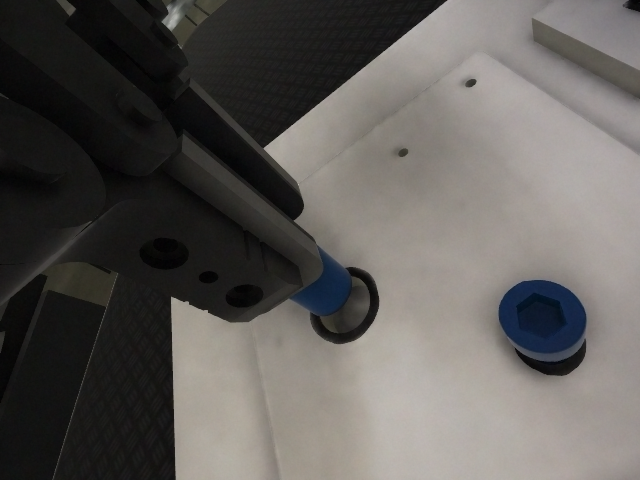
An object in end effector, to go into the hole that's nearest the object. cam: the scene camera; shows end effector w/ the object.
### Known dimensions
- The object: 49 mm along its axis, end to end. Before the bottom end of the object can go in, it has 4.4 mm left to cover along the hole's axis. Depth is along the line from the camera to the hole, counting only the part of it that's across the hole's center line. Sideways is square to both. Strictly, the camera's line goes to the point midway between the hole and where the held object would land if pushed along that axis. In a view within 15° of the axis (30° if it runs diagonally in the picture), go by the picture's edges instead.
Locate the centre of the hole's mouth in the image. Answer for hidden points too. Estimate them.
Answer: (342, 303)
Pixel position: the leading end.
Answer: (329, 290)
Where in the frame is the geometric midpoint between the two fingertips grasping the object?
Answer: (260, 235)
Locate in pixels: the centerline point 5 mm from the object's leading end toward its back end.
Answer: (319, 283)
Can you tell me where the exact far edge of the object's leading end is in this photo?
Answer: (313, 280)
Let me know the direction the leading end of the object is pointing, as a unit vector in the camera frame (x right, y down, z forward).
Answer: [0.57, 0.49, 0.66]
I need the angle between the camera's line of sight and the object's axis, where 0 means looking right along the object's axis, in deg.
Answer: 43
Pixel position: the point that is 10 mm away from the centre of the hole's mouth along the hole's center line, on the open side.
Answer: (324, 292)
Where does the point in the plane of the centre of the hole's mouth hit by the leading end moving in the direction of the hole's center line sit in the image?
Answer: (337, 295)
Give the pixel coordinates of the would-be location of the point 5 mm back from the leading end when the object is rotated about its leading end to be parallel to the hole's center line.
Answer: (320, 284)
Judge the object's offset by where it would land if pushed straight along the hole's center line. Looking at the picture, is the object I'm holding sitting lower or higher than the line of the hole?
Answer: higher
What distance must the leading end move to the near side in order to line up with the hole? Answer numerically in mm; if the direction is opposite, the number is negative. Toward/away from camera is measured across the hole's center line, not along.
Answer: 3.1
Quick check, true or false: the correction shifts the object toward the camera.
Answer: True
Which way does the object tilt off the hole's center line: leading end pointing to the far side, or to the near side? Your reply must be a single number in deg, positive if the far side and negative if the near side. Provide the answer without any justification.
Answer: -6
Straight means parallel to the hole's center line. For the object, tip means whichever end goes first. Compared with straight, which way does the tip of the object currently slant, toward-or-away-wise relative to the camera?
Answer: Toward the camera
